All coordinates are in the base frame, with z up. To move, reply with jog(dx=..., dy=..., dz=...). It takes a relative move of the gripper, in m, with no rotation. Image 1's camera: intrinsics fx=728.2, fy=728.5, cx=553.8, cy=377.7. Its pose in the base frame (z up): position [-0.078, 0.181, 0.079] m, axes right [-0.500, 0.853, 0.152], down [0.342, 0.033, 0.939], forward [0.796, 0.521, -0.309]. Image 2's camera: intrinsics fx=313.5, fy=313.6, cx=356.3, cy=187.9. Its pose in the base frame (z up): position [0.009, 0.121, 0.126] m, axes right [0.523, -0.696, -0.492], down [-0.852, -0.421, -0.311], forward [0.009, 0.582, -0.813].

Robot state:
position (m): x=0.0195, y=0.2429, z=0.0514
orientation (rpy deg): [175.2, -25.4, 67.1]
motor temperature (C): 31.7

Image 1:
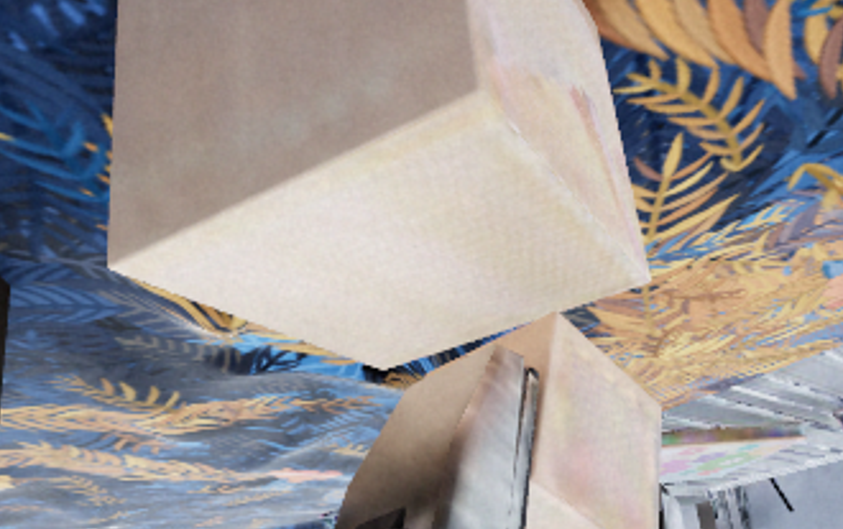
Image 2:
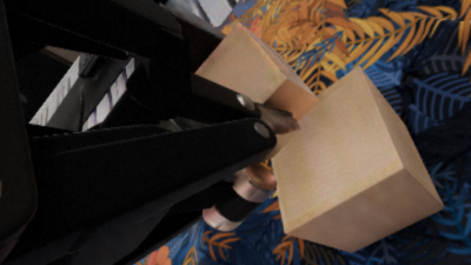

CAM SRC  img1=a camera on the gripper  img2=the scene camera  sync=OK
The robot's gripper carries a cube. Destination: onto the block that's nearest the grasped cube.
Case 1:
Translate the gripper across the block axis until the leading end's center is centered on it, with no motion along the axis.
jog(dx=-0.0067, dy=-0.0245, dz=0.0000)

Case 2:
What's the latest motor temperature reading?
31.7 C
